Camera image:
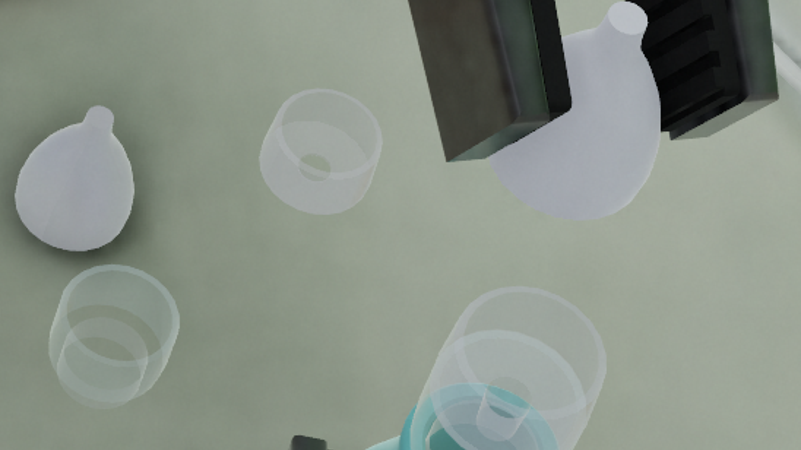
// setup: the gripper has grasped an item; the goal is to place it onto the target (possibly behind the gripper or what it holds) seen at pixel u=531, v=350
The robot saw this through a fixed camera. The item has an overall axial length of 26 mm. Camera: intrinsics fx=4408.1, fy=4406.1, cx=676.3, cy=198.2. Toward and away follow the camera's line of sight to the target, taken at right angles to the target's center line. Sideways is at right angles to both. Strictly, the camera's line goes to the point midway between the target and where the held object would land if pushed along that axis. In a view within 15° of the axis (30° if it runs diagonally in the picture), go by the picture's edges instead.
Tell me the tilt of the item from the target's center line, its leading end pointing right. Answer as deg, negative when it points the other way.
1
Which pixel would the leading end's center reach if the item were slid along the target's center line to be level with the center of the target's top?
(492, 303)
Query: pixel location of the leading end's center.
(565, 151)
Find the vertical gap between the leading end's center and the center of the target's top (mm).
32.8
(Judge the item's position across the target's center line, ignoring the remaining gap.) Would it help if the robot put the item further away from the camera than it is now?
No
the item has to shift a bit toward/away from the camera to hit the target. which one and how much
toward, 3.8 mm
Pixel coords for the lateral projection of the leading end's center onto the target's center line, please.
(607, 200)
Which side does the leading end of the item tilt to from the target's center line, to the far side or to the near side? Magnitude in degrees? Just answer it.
0°
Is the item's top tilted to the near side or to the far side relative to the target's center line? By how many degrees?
0°
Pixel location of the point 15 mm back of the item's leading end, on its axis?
(600, 76)
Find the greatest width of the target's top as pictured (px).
158
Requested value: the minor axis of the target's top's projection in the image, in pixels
127
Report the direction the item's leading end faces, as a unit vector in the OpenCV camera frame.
[-0.28, 0.56, 0.78]
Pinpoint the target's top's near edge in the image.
(503, 408)
